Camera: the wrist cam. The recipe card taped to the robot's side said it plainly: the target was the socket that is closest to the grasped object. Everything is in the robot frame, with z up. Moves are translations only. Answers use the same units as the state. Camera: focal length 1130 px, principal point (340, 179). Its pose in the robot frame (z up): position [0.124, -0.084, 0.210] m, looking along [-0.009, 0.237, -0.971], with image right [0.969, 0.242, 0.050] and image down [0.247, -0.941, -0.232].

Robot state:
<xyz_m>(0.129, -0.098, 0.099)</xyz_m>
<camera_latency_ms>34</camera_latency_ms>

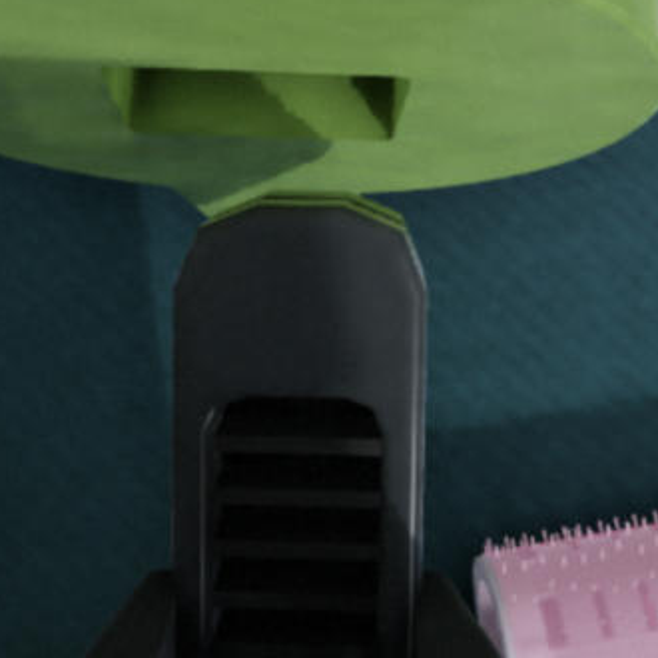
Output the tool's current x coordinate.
0.129 m
